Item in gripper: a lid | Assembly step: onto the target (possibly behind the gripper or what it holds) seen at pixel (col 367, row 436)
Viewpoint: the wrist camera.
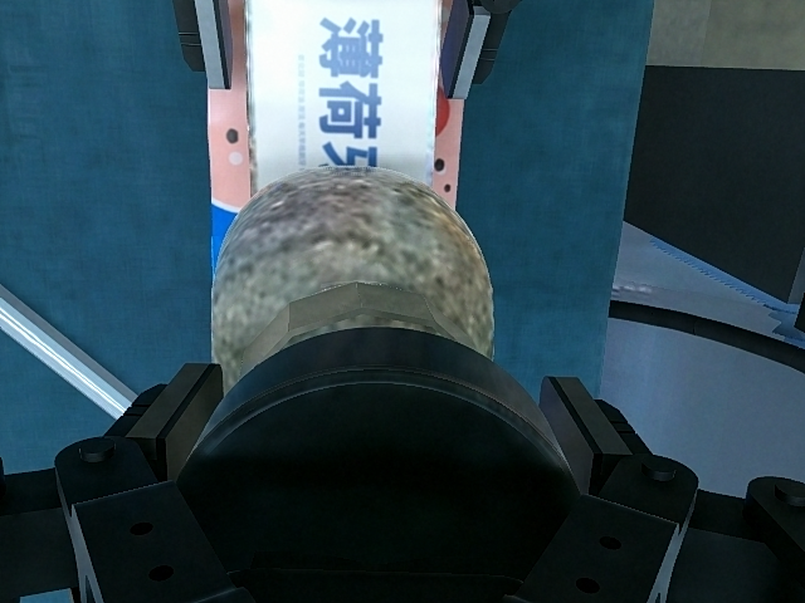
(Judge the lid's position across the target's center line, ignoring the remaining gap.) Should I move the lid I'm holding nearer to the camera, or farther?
I should move it farther.

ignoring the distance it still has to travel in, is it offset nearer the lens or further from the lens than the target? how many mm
nearer the lens, 3 mm

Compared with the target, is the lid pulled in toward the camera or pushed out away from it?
Pulled in

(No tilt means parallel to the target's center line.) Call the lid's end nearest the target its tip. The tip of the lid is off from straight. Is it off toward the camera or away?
away

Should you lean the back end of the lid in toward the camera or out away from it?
away

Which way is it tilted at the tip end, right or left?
right

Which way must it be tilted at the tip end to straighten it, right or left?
left

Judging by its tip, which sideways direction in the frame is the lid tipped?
Right
